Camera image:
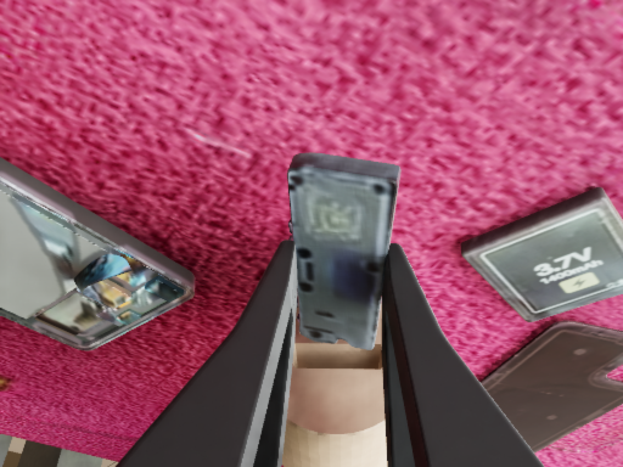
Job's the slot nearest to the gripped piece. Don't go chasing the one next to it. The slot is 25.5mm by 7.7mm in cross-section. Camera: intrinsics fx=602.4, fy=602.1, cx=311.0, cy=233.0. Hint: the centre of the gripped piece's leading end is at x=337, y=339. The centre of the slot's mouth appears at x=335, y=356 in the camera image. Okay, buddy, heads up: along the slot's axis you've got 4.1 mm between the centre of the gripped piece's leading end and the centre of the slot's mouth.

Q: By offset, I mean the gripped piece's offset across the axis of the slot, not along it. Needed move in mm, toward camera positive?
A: 3.0 mm

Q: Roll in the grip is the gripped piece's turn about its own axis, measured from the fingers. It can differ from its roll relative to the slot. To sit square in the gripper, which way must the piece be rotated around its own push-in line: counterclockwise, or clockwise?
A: It must be rotated counterclockwise, by 11 degrees.

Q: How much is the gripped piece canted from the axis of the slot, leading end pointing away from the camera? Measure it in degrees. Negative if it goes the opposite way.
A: -1

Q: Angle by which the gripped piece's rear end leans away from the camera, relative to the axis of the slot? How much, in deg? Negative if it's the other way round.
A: +1

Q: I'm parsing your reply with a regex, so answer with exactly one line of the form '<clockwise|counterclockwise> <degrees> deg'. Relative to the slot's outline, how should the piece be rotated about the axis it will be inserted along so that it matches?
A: counterclockwise 13 deg

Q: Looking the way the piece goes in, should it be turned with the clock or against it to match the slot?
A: Against it

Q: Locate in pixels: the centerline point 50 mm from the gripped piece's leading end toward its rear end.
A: x=339, y=219

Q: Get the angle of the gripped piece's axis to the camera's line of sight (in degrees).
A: 30°

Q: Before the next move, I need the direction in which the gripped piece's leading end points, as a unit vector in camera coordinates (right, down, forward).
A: [0.02, 0.65, 0.76]

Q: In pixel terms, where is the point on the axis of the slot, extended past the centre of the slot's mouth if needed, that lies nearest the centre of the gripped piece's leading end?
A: x=335, y=348
